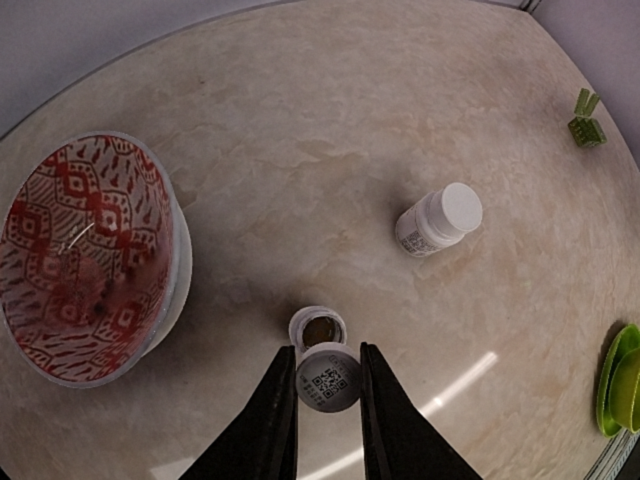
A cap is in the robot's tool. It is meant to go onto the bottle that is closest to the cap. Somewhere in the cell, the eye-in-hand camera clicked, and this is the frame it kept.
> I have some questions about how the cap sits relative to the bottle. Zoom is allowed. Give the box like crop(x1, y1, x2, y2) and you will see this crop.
crop(230, 270, 380, 420)
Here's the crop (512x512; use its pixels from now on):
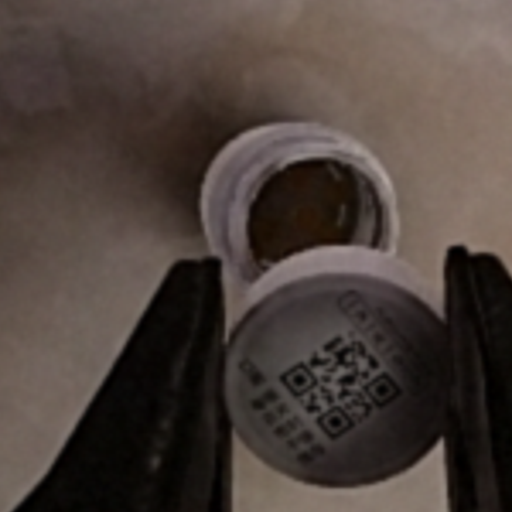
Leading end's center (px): (342, 352)
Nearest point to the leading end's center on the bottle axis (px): (344, 245)
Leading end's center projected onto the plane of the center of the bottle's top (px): (317, 321)
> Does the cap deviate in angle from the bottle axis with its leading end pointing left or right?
Right
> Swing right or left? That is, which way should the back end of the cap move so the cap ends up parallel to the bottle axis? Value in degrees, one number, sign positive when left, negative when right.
-10
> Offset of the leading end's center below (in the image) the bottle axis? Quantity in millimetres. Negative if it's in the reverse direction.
+13
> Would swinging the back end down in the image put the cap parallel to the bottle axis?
No
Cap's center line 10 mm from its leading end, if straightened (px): (358, 372)
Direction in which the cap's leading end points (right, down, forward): [0.05, 0.15, 0.99]
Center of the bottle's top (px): (319, 229)
